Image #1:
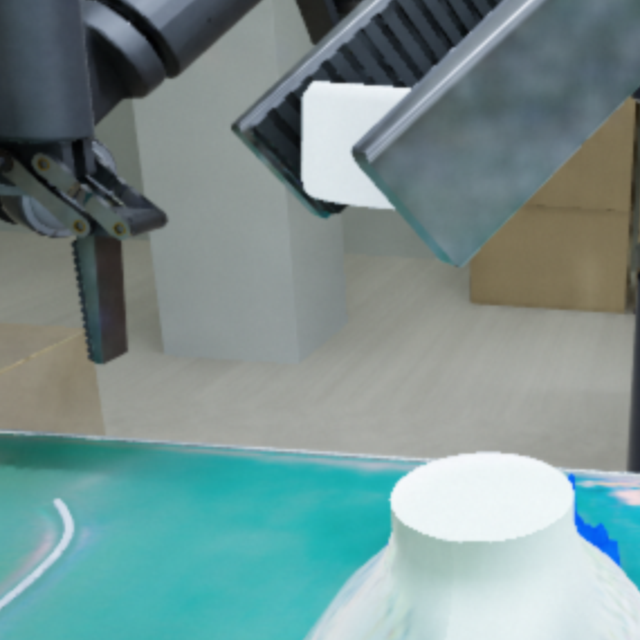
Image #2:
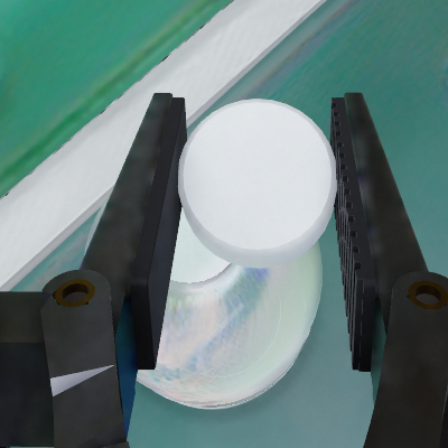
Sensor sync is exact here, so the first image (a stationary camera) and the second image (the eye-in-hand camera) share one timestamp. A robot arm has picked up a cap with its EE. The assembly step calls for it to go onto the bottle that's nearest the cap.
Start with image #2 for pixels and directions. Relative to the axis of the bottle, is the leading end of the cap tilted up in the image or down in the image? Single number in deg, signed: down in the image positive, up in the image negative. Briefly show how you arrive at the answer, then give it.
Leading end at (258, 189)
10 mm back along its center line: (257, 180)
If it were straight, that would be at (256, 178)
The difference has a component of 2.1 px down in the image
At about 4.39 px/mm, that's 2.1 / 4.39 = 0.5 mm
Its top leans asin(0.5 / 10) = 3° that way, so its leading end points up in the image
Answer: -3
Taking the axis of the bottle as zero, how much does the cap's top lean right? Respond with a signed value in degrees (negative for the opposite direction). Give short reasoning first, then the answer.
Leading end at (258, 189)
10 mm back along its center line: (257, 180)
If it were straight, that would be at (256, 178)
The difference has a component of 0.8 px right
At about 4.46 px/mm, that's 0.8 / 4.46 = 0.2 mm
Its top leans asin(0.2 / 10) = 1° that way, so its leading end points left
Answer: 1
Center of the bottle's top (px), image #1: (484, 493)
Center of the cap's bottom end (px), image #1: (417, 195)
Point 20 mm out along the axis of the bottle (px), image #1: (484, 381)
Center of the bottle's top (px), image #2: (191, 228)
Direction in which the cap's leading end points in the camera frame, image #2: [0.02, 0.41, 0.91]
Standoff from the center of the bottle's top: 46.5 mm
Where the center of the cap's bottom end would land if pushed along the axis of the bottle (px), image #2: (263, 231)
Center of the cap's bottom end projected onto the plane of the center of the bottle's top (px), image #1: (424, 447)
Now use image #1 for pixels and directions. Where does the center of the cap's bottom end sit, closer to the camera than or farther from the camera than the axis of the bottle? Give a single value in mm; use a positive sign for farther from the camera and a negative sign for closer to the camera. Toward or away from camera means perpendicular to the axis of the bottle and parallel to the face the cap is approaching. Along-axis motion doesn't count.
18.4
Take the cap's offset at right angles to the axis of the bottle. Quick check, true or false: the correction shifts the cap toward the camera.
True
